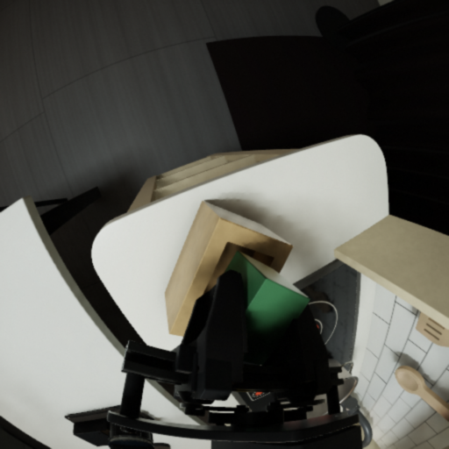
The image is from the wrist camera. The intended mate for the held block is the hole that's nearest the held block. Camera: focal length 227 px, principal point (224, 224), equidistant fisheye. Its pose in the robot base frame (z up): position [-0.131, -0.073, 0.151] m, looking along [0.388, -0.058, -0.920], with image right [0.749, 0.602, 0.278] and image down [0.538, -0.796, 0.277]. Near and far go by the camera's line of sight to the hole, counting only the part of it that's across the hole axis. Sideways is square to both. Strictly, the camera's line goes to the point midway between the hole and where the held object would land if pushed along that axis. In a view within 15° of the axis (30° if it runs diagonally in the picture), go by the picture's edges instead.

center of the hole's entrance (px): (235, 284)
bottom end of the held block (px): (238, 289)
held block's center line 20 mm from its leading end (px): (250, 307)
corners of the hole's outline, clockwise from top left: (227, 241), (274, 257), (242, 318), (195, 309)
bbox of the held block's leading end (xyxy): [201, 249, 274, 323]
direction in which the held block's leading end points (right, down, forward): [-0.24, -0.17, 0.96]
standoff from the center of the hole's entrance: 0.48 cm
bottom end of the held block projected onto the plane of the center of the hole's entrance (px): (235, 285)
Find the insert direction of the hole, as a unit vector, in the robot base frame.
[0.00, 0.00, -1.00]
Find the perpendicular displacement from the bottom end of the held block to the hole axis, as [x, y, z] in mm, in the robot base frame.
[-0.3, 0.6, 0.0]
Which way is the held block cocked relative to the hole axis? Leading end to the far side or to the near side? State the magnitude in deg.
7° to the far side
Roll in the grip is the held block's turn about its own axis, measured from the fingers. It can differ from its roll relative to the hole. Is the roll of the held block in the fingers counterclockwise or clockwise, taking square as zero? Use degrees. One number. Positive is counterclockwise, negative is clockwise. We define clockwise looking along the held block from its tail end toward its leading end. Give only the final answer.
-7
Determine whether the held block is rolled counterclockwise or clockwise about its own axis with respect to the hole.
clockwise
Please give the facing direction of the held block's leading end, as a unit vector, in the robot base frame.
[0.10, -0.06, -0.99]
